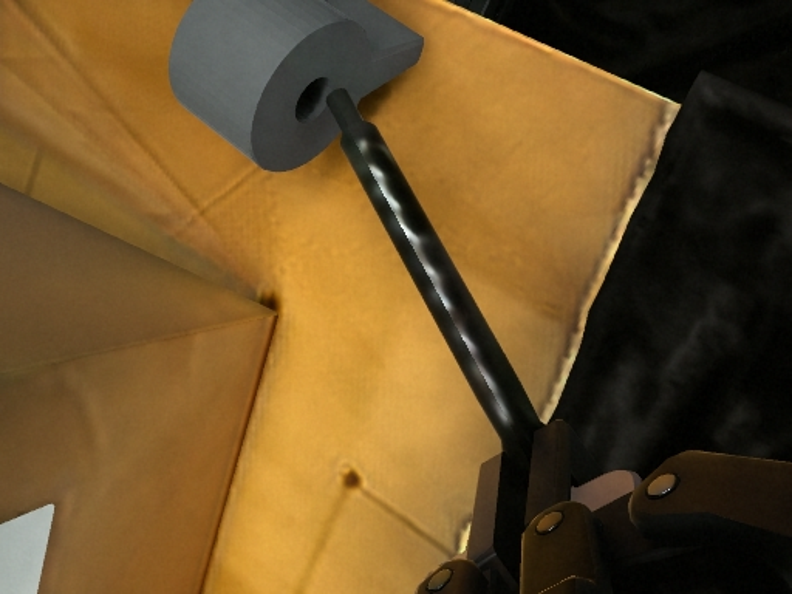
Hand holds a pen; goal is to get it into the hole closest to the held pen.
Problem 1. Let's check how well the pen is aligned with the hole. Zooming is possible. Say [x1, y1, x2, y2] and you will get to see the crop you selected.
[240, 0, 470, 230]
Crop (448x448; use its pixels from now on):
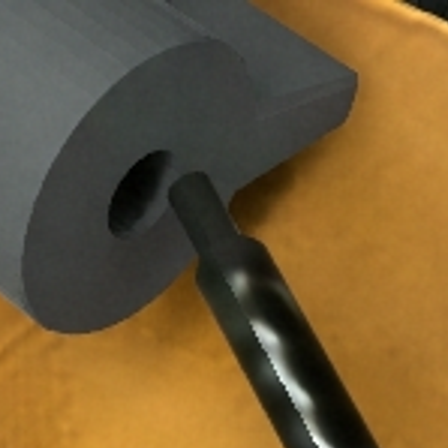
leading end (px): (188, 188)
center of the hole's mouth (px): (144, 195)
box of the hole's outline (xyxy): [107, 149, 179, 240]
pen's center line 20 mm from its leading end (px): (254, 309)
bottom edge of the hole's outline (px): (115, 237)
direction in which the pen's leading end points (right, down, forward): [-0.44, -0.83, 0.34]
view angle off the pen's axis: 56 degrees
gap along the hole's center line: 3.7 mm
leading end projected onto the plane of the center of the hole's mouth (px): (167, 173)
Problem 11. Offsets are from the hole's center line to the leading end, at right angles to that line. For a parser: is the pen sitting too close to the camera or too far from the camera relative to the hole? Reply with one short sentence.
It is too far from the camera.
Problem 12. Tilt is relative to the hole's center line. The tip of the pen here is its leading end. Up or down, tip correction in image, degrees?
Down 22°
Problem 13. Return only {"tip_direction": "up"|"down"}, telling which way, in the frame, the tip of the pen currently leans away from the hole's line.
{"tip_direction": "up"}
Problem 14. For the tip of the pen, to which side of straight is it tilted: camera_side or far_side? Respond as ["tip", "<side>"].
["tip", "far_side"]
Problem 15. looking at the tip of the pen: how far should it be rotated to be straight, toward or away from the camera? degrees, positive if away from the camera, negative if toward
-7°
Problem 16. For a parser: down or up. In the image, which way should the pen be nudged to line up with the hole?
down
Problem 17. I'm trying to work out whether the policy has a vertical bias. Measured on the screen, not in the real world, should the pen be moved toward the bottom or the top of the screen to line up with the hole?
Bottom
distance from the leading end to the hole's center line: 4.4 mm
